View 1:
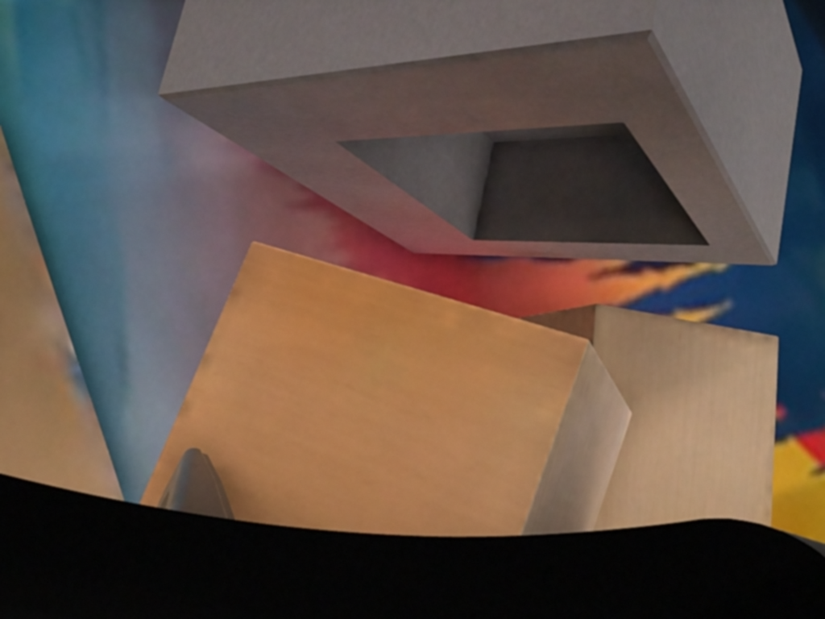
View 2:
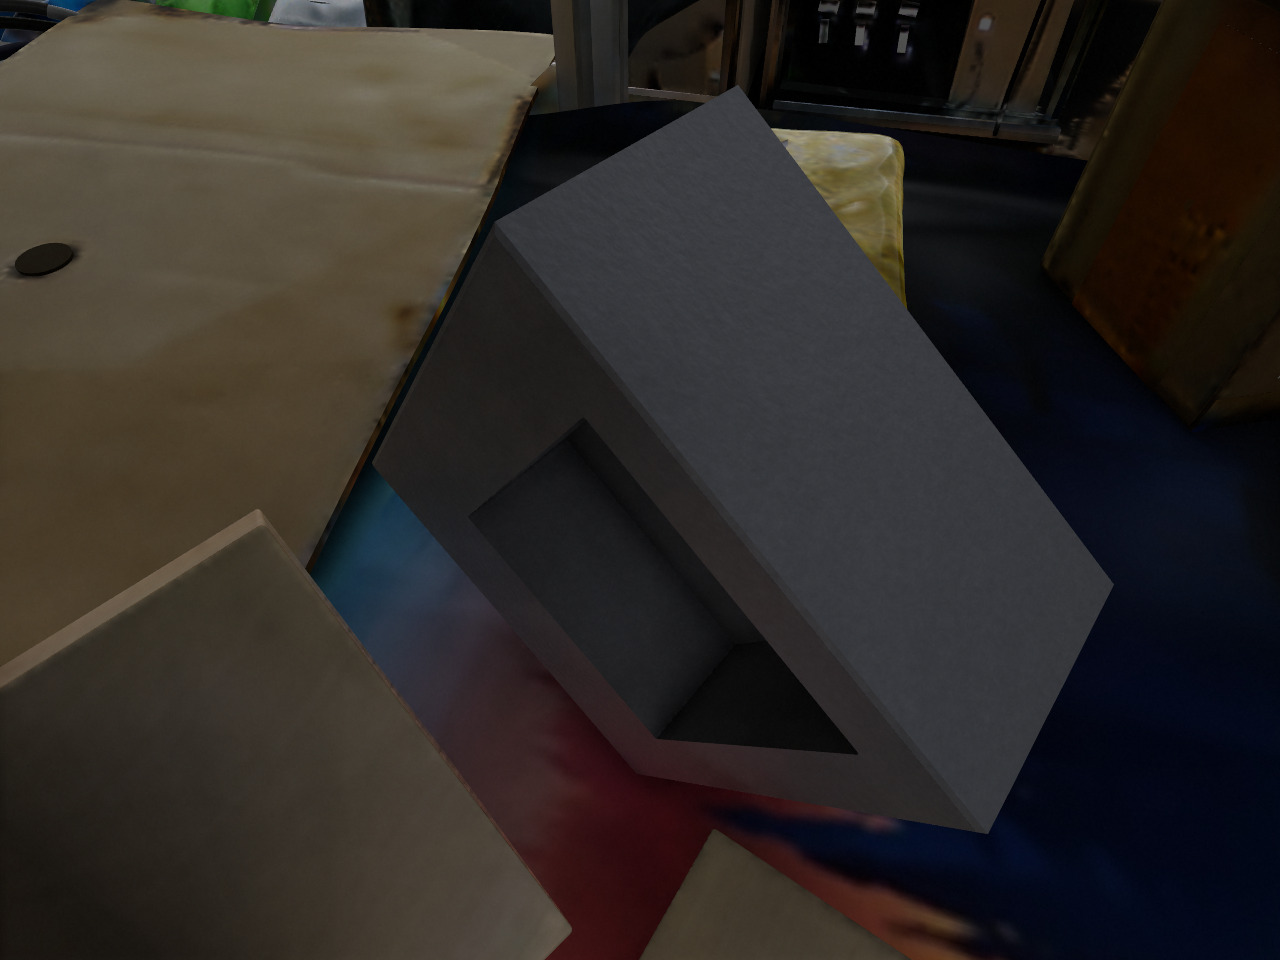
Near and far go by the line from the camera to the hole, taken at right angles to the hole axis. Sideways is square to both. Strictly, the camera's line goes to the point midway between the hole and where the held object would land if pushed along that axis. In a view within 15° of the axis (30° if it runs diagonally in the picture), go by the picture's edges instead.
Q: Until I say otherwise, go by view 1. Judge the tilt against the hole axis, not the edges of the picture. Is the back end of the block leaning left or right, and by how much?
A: Left, 9°

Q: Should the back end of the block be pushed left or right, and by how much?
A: Right, 9°

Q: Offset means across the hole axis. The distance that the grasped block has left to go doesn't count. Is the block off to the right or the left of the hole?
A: It's off to the left.

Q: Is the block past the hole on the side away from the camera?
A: No
